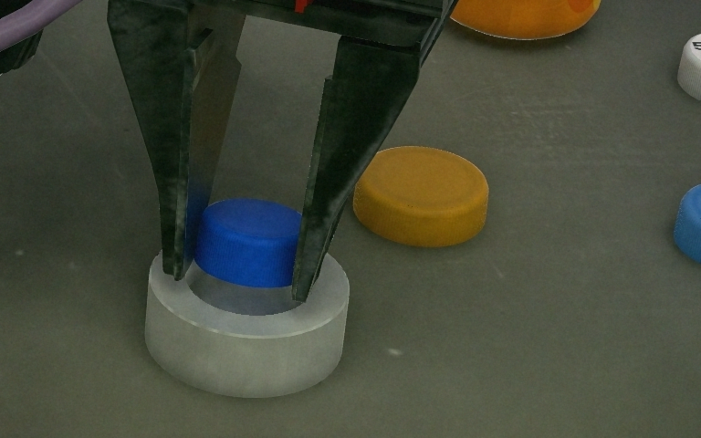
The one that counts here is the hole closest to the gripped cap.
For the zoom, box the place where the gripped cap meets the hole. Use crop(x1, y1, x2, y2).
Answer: crop(150, 170, 370, 390)
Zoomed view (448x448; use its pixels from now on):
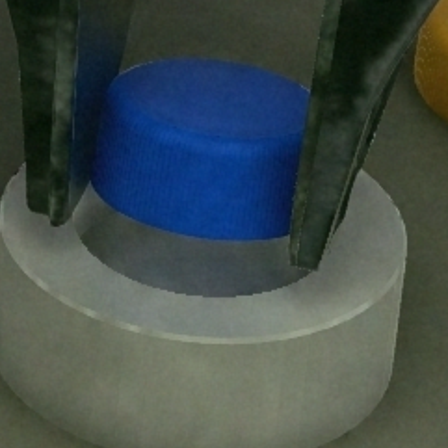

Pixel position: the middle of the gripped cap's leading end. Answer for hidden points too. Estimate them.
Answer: (206,191)

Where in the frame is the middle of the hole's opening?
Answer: (204,222)

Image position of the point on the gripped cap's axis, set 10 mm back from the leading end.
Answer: (217,122)

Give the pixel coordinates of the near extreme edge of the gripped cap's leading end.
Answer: (203,238)

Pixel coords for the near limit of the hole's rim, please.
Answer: (196,296)

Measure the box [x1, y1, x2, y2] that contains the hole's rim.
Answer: [73, 151, 334, 296]

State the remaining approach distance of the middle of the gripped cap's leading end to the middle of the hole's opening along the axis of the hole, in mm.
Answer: 5 mm

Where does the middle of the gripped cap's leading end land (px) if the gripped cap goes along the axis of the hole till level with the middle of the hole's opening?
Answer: (204,220)

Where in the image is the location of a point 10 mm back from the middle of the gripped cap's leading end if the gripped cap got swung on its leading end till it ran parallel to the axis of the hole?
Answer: (213,128)

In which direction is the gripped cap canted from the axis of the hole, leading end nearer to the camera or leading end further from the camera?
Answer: Nearer

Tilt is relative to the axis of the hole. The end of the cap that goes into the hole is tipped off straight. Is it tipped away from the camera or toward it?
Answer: toward

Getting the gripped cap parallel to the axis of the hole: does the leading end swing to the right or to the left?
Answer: Right

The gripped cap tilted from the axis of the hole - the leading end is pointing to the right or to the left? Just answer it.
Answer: Left
